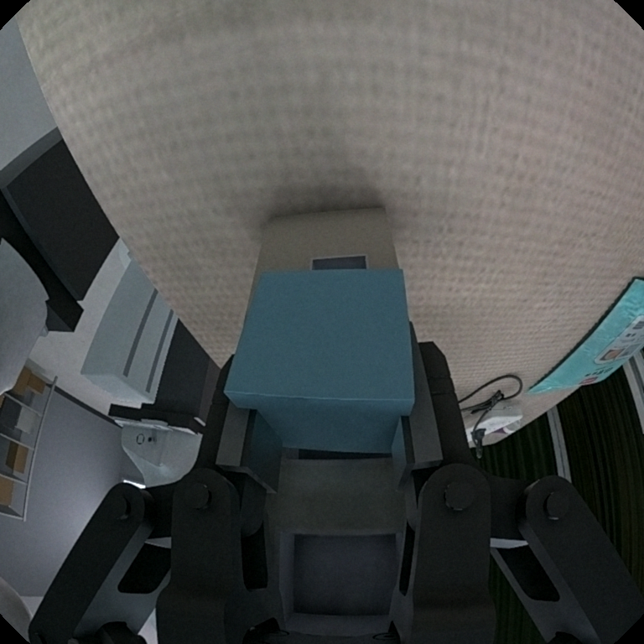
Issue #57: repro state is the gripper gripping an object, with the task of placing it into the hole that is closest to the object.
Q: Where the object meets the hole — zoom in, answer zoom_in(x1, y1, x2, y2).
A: zoom_in(170, 270, 430, 530)
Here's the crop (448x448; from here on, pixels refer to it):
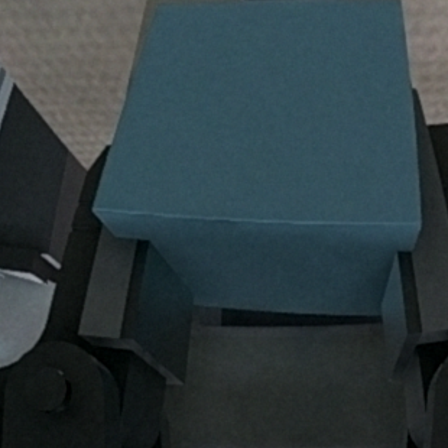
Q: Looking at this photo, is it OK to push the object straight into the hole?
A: No. Swing the object's tail end 4.7° toward the viewer, pivoting on its leading end. Twist it 4.4° anticlockwise, as seen from its tail end. Then guide it straight in.
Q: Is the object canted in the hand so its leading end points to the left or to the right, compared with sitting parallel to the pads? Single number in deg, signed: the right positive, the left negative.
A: -0.1
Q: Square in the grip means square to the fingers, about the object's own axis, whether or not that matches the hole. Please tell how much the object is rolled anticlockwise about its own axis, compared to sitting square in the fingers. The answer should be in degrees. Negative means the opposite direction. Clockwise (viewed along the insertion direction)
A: -5.3
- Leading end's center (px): [289, 219]
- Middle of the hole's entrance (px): [294, 237]
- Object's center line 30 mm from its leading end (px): [269, 118]
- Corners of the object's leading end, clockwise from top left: [207, 137], [388, 139], [390, 316], [175, 303]
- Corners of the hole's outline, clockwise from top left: [208, 161], [381, 152], [395, 322], [196, 326]
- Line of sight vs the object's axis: 25.8°
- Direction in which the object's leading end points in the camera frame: [0.13, 0.64, 0.76]
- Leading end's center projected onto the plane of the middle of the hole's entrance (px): [293, 237]
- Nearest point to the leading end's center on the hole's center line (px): [290, 219]
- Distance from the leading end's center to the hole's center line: 0 mm
